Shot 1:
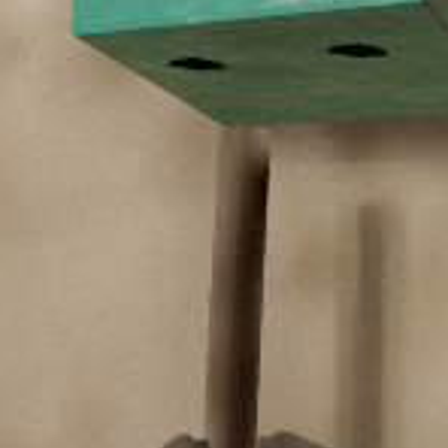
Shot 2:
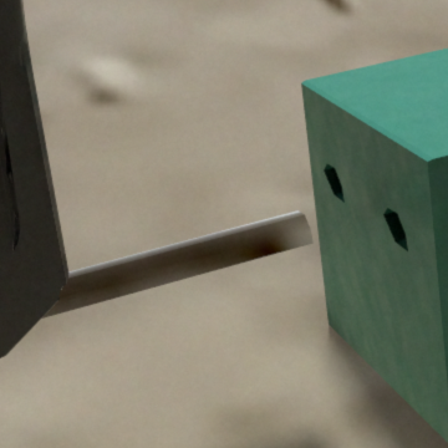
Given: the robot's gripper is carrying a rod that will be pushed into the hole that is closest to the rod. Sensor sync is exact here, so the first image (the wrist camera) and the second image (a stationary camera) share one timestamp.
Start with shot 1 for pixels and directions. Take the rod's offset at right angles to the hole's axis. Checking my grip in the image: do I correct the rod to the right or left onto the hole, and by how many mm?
Left, 5.1 mm
